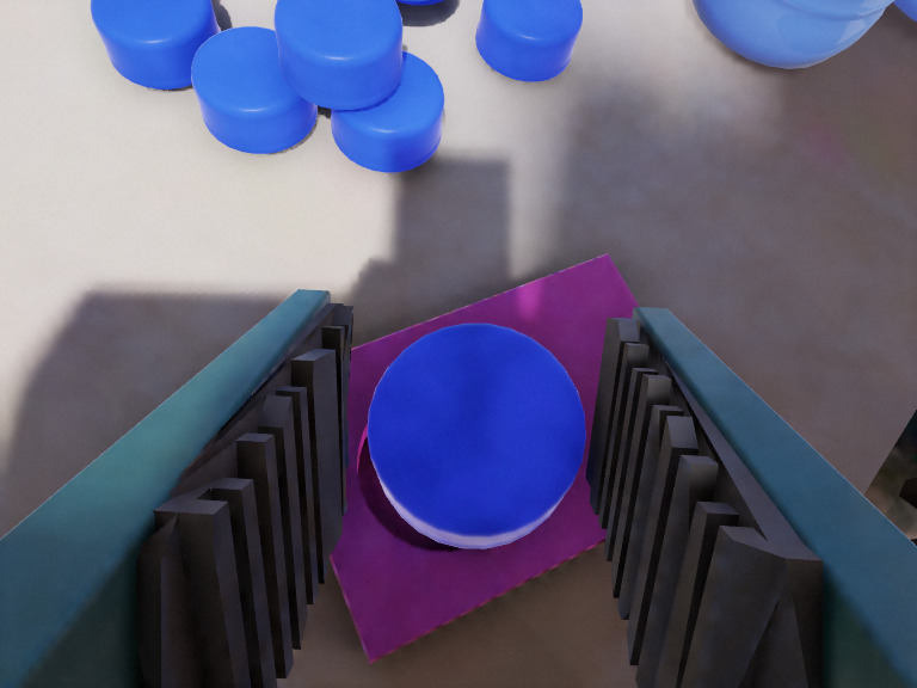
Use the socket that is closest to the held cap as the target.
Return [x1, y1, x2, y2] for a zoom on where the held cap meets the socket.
[280, 210, 720, 650]
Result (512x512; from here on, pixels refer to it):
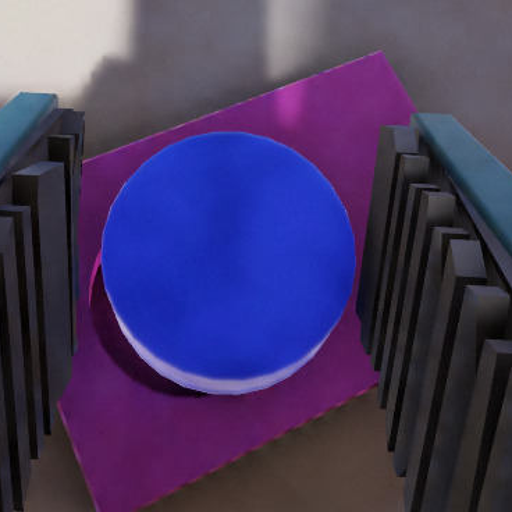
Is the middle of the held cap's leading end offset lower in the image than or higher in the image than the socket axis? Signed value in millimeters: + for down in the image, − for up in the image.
2.7
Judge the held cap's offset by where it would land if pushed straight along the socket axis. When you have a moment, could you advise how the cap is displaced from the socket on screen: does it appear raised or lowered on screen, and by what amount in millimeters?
Lowered, 2.7 mm
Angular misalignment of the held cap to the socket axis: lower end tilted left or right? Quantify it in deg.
7° right
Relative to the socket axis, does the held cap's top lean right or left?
Left
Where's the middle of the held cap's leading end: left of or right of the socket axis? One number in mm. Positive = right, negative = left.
1.6
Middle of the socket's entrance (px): x=190, y=292
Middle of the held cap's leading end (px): x=225, y=273
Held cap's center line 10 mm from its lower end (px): x=227, y=252
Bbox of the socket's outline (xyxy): [89, 197, 287, 397]
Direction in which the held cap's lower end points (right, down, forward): [0.00, 0.39, 0.92]
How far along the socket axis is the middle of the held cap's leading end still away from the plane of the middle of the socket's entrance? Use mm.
Unclear when looking along the axis: probably 23 to 36 mm. A side view would settle it.
